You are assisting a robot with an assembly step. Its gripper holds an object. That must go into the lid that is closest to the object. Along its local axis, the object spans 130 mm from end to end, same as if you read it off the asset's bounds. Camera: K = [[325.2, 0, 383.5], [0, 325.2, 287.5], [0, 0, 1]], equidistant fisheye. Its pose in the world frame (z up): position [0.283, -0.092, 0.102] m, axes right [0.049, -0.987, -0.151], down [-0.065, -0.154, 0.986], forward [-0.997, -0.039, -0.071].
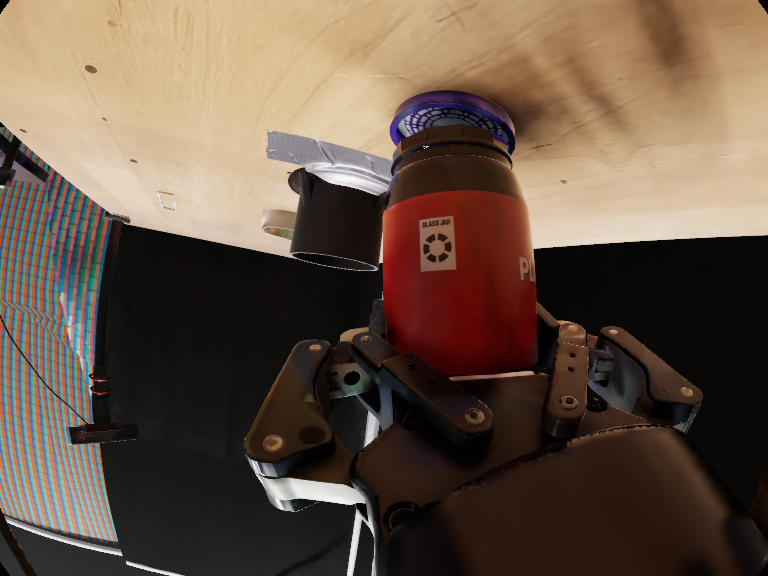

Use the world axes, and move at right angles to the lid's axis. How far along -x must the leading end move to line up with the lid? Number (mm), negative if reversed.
-0.8
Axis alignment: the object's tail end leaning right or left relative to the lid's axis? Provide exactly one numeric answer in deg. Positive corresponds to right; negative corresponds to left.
+10
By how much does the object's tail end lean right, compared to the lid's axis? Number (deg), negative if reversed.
+10
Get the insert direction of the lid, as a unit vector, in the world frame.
[0.00, 0.00, -1.00]
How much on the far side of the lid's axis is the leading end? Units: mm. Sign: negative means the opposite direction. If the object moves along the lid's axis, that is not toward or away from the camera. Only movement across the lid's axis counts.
+0.8
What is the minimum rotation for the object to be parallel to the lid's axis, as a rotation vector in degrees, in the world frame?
[-10, -1, 0]
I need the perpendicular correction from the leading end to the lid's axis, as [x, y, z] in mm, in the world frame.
[0.8, -0.2, 0.0]
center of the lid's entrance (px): (452, 141)
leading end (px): (450, 153)
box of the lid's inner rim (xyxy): [396, 107, 508, 166]
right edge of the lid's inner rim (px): (508, 149)
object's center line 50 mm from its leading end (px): (457, 246)
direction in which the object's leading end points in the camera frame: [-0.02, -1.00, 0.09]
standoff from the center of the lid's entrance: 7.5 mm
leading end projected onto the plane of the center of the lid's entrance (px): (451, 141)
